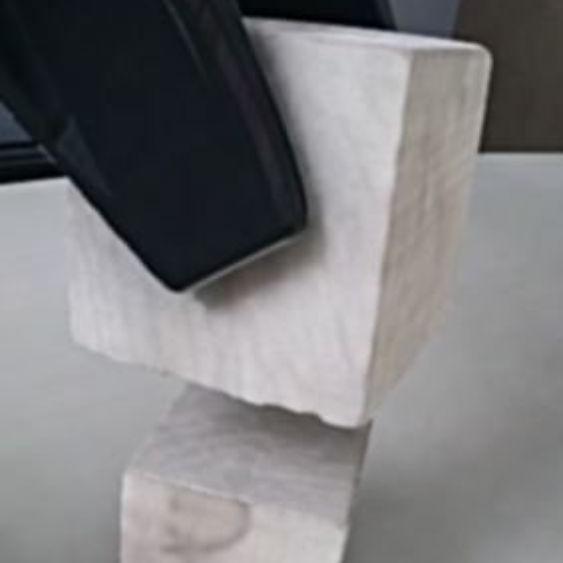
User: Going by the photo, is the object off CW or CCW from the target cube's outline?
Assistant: It's off 13° CW.
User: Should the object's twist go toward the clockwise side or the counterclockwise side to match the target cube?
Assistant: counterclockwise
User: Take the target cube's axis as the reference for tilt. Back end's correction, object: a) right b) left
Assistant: a
